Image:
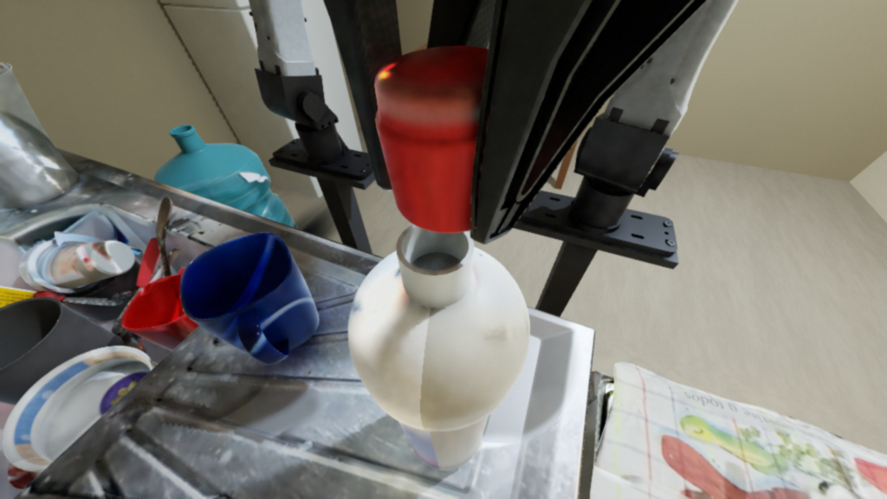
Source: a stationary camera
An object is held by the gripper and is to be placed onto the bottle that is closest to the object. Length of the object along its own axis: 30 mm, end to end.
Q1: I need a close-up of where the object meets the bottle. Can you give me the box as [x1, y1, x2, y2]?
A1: [240, 0, 630, 390]
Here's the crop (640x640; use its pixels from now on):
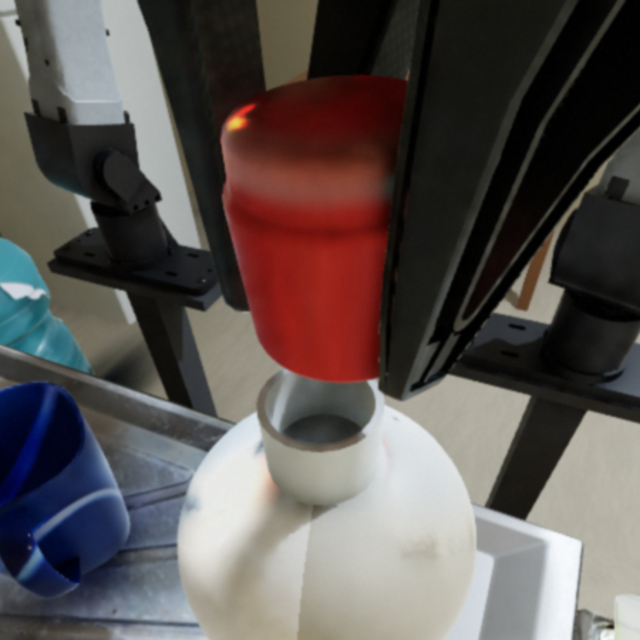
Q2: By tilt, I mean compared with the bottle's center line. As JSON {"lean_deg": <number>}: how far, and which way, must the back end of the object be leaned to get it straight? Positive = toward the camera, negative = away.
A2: {"lean_deg": -3}
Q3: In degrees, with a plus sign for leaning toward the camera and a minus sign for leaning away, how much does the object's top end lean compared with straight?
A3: +3°
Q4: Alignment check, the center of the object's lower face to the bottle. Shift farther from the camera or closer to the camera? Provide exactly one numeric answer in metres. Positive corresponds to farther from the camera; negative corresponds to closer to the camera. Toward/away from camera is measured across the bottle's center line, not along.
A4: -0.0026
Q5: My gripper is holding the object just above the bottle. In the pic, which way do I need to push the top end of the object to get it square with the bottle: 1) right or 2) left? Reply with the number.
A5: 1
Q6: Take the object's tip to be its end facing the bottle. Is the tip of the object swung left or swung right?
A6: It's swung right.
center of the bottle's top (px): (320, 401)
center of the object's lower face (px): (347, 321)
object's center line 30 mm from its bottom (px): (334, 102)
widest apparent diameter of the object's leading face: 181 px
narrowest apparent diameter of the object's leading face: 120 px
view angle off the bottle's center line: 44 degrees
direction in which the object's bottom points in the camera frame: [0.07, 0.63, 0.77]
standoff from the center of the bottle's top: 0.0150 m
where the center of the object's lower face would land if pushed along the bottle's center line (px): (347, 389)
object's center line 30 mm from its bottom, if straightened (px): (348, 96)
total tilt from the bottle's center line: 4 degrees
